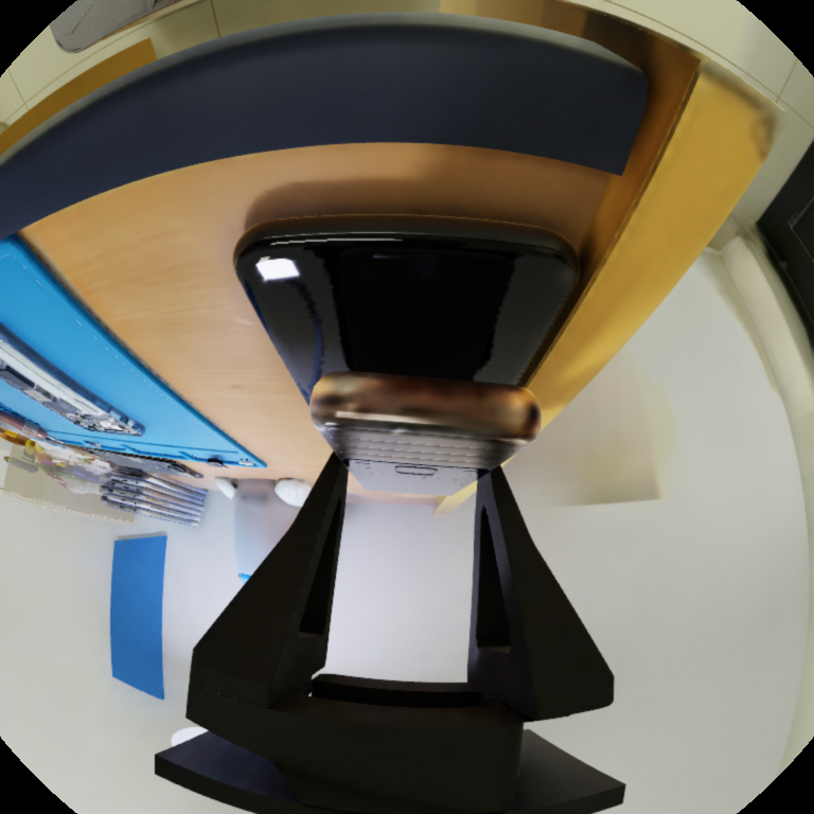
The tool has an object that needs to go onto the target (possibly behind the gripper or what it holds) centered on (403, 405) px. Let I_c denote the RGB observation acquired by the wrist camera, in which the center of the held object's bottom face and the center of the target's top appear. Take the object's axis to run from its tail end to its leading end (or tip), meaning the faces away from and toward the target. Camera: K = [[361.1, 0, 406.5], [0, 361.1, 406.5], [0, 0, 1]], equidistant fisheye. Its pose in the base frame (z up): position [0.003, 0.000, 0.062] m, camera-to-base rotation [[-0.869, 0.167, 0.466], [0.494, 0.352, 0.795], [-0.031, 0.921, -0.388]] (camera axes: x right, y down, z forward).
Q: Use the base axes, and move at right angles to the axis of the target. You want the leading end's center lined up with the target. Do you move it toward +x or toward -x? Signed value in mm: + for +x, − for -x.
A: 3.9
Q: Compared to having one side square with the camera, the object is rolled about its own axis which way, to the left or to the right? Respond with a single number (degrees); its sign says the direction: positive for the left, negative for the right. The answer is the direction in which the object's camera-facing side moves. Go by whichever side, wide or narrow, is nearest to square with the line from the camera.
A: -2
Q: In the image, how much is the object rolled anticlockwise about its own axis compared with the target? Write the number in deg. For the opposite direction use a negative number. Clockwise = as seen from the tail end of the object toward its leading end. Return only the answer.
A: -1
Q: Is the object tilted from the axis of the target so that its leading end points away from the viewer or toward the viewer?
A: Toward
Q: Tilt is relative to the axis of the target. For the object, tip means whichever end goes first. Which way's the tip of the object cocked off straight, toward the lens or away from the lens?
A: Toward
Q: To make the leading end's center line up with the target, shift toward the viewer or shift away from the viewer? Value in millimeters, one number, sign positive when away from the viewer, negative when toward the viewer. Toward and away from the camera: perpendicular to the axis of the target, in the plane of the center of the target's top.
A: 0.1
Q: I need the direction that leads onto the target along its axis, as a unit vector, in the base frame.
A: [0.00, 0.00, -1.00]
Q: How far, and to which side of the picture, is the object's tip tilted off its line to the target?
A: 2° to the right
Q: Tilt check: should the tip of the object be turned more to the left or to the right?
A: left
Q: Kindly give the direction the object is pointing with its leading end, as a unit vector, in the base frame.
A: [-0.07, -0.03, -1.00]
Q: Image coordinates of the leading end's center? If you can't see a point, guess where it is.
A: (415, 442)
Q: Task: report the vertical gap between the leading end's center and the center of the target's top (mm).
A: 12.9
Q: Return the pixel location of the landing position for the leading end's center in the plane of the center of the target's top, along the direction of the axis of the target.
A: (416, 405)
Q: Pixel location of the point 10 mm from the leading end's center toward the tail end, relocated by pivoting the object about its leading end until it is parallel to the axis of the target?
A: (415, 473)
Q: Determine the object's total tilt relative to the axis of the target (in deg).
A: 4
